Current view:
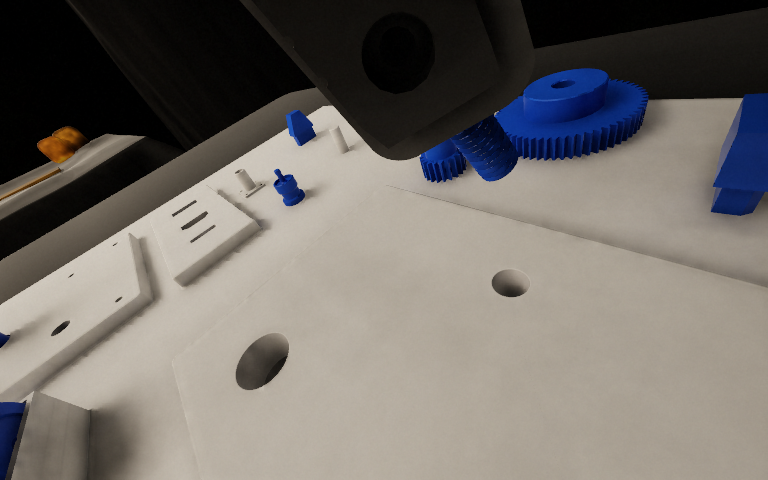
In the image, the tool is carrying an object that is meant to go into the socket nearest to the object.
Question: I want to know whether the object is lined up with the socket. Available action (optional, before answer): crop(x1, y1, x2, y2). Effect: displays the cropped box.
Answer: crop(390, 120, 640, 370)
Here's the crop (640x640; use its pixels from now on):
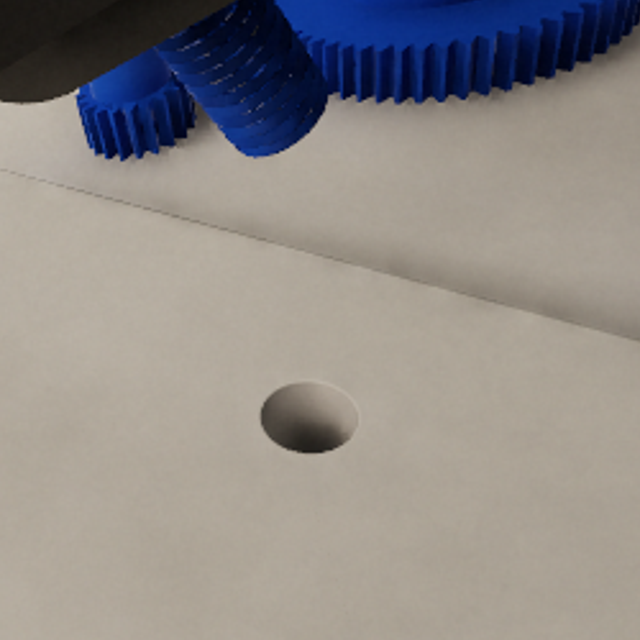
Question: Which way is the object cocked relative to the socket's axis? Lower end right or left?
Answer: right
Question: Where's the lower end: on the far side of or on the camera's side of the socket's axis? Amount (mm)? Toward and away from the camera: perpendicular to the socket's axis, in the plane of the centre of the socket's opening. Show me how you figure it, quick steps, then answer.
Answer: Lower end at (277, 113), socket at (308, 415)
Gap along the axis ≈ 32.8 mm
Pushed straight in, it lands at (302, 382)
Its miss has a component of 32.7 px away from the camera
Scale that way ≈ 7.54 px/mm
Offset = 32.7 / 7.54 = 4.3 mm
Answer: far side, 4.3 mm
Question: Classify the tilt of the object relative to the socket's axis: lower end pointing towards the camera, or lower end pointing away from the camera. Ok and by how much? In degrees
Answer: away, 15°
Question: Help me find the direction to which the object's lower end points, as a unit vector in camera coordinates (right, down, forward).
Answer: [0.67, 0.44, 0.59]
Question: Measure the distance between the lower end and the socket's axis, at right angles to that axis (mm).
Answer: 4.3 mm
